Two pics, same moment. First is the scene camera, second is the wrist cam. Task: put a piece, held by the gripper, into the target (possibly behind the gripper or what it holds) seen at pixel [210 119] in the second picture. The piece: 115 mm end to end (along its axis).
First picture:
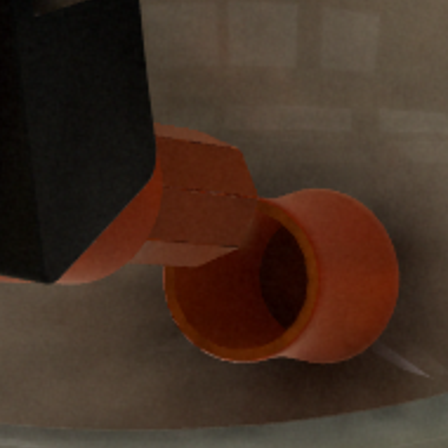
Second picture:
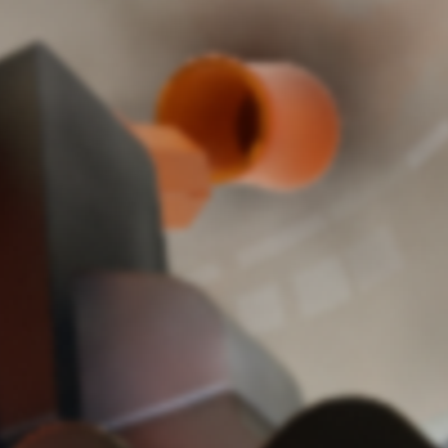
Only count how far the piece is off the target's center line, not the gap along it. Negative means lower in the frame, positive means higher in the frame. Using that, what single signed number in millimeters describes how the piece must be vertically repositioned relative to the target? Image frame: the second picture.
+8.2 mm

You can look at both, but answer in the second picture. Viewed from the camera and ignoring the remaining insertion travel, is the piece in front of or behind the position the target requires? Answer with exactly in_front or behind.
in_front

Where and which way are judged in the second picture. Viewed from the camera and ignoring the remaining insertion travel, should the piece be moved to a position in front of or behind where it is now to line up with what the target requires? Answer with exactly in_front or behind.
behind
